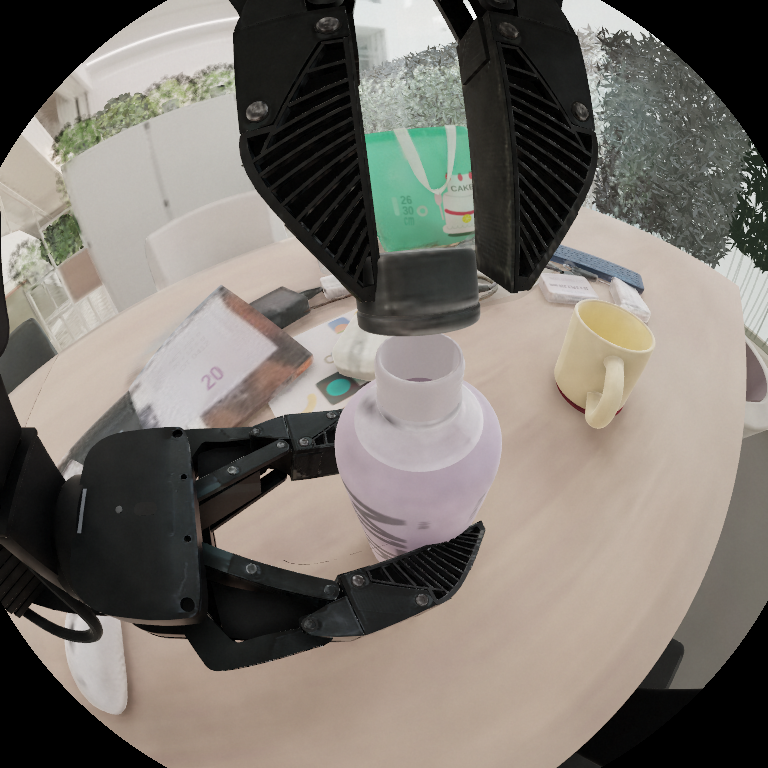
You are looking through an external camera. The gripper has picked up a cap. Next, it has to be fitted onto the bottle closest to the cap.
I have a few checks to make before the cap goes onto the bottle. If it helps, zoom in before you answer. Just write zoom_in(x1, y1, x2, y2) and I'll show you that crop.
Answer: zoom_in(330, 240, 560, 470)
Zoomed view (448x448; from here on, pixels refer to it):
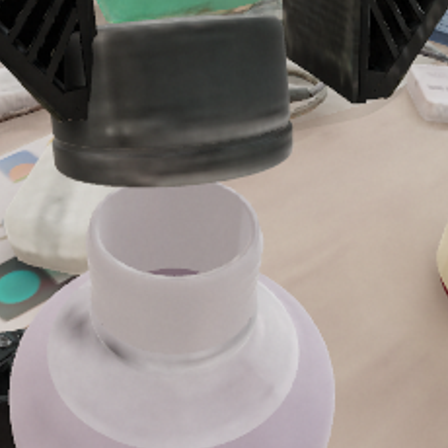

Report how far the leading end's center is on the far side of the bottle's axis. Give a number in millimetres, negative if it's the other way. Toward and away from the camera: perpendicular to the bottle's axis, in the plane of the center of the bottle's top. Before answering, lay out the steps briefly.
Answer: Leading end at (173, 153), bottle at (174, 222)
Gap along the axis ≈ 11.0 mm
Pushed straight on, it lands at (173, 219)
Its miss has a component of 2.7 px further from the camera
Scale that way ≈ 4.51 px/mm
Offset = 2.7 / 4.51 = 0.6 mm
Answer: 0.6

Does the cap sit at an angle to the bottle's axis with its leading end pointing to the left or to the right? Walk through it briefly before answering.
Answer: Leading end at (173, 153)
10 mm back along its center line: (167, 76)
If it were straight, that would be at (172, 84)
The difference has a component of 5.9 px to the left
At about 8.19 px/mm, that's 5.9 / 8.19 = 0.7 mm
Its tail end leans asin(0.7 / 10) = 4° that way, so its leading end points to the right
Answer: Right

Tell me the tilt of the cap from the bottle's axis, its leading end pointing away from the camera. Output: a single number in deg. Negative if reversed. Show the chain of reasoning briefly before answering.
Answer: If it were straight, the cap would be seen about 57° from end-on
It's seen about 76° from end-on
Its tail end leans 76 - 57 = 19° further from the camera, so its leading end points nearer to the camera
Answer: -19
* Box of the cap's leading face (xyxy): [55, 128, 292, 189]
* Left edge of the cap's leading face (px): (57, 162)
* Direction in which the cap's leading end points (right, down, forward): [0.11, 0.89, 0.43]
